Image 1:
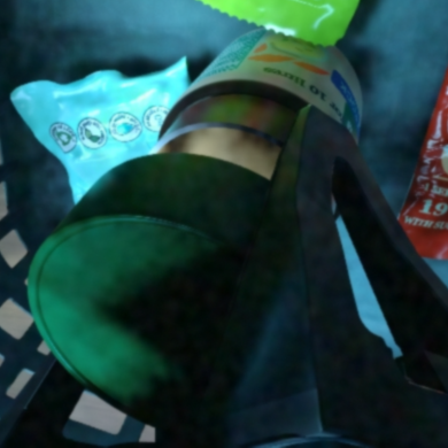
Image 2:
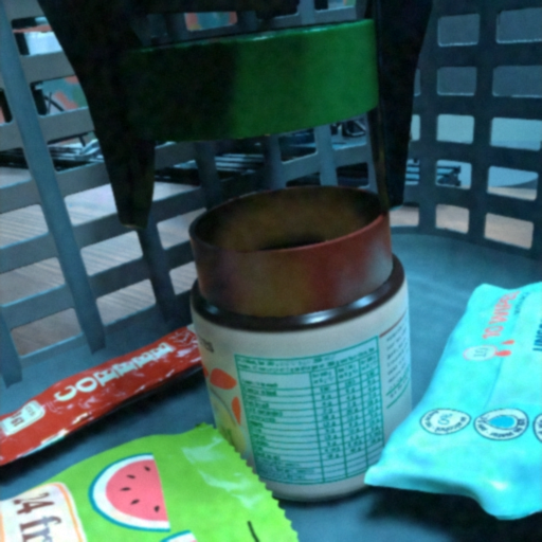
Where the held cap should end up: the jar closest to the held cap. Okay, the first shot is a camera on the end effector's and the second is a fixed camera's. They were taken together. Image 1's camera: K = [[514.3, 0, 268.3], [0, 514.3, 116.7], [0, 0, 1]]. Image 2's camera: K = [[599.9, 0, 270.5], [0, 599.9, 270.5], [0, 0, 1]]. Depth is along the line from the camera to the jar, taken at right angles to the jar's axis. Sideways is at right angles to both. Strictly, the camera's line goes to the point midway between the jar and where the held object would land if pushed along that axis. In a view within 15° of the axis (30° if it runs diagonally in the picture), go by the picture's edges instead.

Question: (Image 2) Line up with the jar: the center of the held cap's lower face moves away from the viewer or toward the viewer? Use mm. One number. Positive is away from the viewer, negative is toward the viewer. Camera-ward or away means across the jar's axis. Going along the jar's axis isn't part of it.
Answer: 1.3
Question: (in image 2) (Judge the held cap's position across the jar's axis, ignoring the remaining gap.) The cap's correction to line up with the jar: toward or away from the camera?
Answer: Away
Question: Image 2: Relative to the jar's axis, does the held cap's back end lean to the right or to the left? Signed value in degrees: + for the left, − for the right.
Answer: -1
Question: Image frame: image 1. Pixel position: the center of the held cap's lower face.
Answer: [205, 272]
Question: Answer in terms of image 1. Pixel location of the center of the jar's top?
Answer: [231, 210]
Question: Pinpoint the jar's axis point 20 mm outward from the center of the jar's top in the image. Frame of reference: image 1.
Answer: [209, 257]
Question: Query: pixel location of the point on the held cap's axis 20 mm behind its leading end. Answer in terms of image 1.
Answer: [172, 342]
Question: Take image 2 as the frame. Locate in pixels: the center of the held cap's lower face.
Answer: [254, 114]
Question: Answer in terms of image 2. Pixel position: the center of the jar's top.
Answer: [287, 214]
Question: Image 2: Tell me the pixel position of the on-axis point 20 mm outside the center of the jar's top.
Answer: [278, 147]
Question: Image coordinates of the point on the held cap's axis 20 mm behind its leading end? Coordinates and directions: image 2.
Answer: [245, 36]
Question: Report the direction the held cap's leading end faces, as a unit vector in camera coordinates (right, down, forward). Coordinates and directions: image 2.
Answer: [0.12, 0.91, 0.39]
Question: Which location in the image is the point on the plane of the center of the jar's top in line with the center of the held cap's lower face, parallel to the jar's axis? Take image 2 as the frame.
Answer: [269, 218]
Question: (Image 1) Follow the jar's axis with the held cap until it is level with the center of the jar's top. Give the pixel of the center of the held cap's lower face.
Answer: [240, 198]
